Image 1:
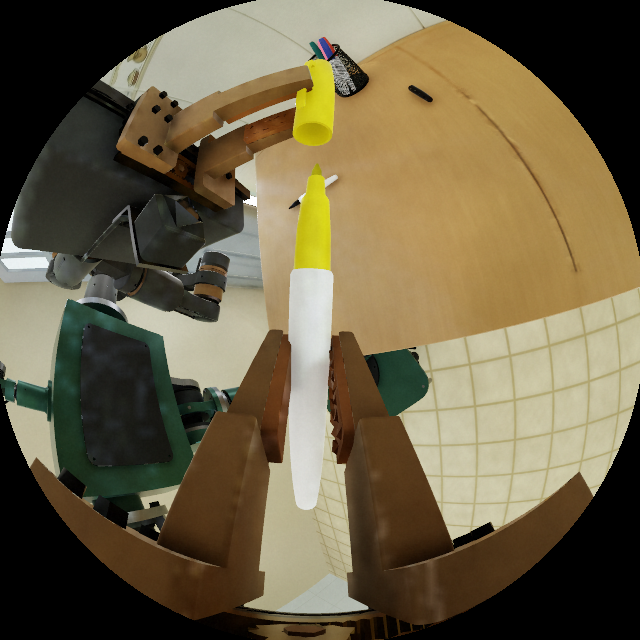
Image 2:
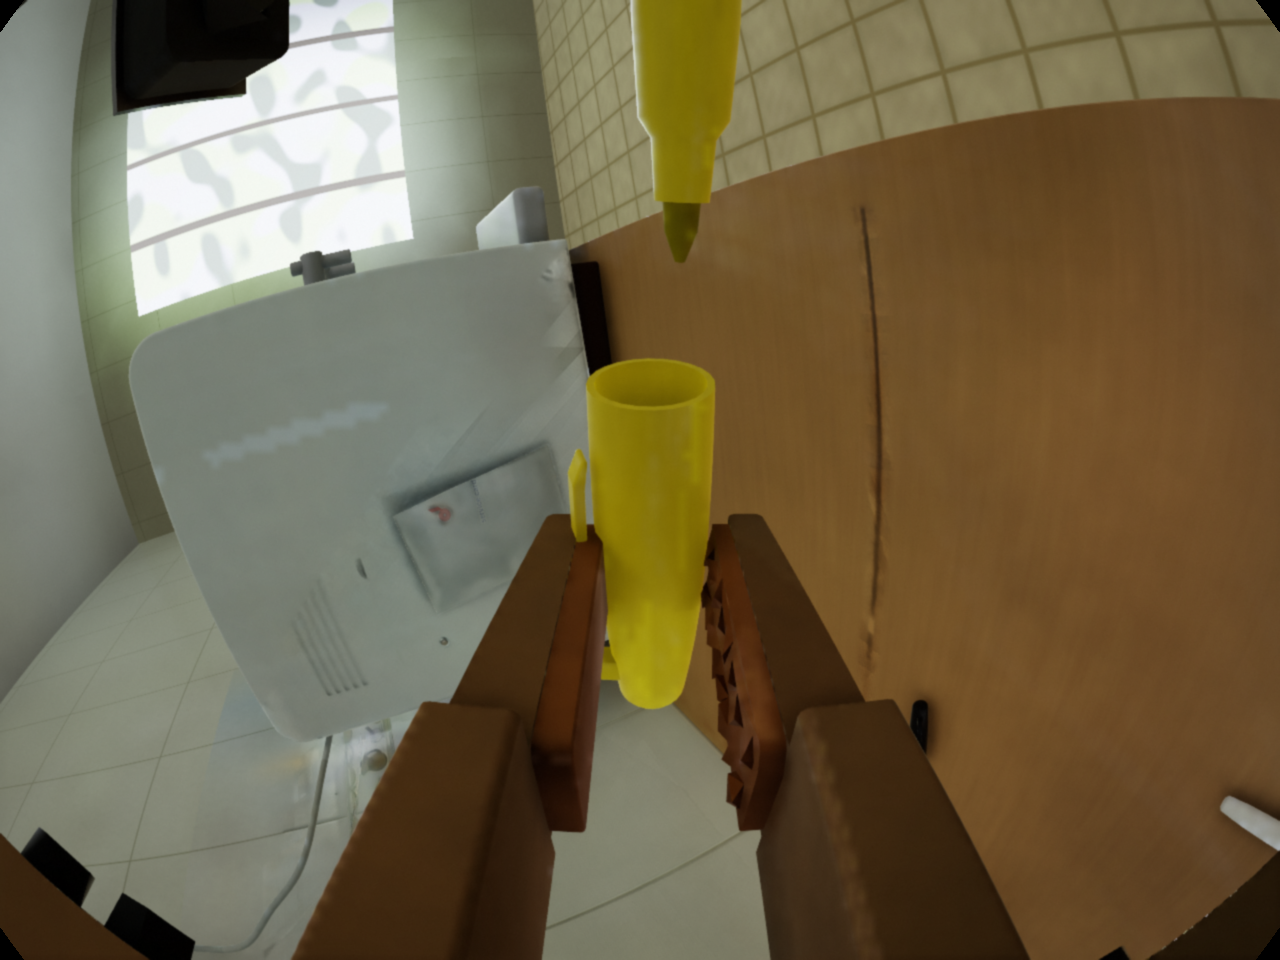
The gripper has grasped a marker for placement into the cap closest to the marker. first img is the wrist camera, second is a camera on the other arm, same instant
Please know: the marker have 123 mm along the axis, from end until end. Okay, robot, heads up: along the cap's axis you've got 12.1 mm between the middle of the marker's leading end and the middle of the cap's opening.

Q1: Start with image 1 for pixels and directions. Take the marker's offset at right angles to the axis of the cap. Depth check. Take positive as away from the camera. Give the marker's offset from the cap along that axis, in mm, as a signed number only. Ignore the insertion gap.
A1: +2.3
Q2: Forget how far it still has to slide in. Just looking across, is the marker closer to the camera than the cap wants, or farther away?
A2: farther away
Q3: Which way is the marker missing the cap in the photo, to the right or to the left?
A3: It's missing it to the right.
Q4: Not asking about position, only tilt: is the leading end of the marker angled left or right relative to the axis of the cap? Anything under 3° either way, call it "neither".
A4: neither
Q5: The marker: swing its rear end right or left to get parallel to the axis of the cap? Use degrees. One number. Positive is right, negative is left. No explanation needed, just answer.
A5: -1
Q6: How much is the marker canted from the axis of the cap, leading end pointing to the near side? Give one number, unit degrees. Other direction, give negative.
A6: 1
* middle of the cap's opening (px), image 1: [312, 134]
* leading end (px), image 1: [317, 164]
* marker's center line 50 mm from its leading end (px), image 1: [310, 321]
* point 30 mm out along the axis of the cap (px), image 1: [305, 207]
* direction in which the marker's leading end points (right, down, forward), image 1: [0.04, -1.00, -0.07]
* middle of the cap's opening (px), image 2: [650, 381]
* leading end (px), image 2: [679, 261]
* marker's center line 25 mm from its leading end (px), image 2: [686, 9]
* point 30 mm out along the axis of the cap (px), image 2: [647, 76]
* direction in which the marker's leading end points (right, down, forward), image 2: [-0.01, 0.83, 0.55]
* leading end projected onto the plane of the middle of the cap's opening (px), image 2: [678, 375]
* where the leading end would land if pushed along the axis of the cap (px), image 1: [319, 138]
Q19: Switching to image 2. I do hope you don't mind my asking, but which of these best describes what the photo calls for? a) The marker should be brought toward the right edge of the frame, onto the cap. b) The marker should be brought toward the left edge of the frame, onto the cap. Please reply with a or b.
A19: b
